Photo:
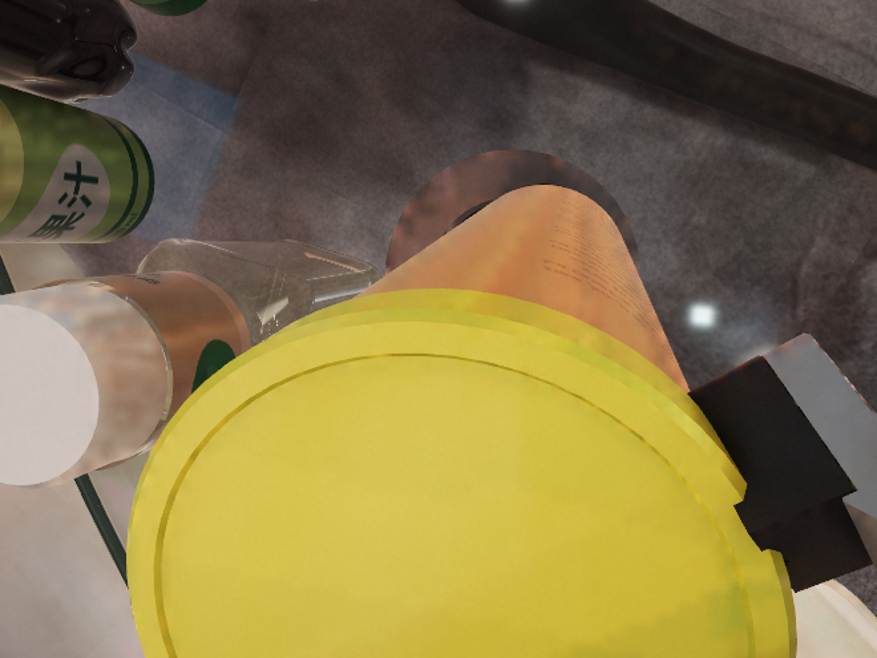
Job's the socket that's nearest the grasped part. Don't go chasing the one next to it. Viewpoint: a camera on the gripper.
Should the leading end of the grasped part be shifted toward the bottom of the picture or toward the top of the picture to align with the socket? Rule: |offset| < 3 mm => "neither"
down

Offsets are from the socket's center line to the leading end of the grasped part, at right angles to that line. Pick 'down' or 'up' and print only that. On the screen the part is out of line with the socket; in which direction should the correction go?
down

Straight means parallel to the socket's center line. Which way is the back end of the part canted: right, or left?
It's canted left.

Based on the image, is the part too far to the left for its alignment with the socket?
No

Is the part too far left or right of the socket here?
right

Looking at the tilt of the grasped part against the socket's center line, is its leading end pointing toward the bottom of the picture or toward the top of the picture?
up

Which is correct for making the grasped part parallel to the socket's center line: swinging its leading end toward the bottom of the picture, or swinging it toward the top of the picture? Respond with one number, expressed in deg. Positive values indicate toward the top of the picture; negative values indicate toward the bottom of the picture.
-9

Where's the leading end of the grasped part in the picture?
(542, 268)

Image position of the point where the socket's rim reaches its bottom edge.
(510, 359)

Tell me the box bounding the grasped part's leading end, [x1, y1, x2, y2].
[461, 184, 627, 346]

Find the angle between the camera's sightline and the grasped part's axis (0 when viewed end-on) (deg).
12°

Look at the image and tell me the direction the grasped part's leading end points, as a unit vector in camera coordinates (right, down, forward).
[0.16, -0.24, 0.96]

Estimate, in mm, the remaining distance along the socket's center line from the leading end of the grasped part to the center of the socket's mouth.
Can't tell exactly from nearly end-on: about 0 to 27 mm. A side view would help.

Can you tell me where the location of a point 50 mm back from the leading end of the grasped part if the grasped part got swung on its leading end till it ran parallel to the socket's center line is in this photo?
(544, 274)

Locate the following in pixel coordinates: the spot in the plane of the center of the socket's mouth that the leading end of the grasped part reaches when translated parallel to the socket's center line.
(542, 266)
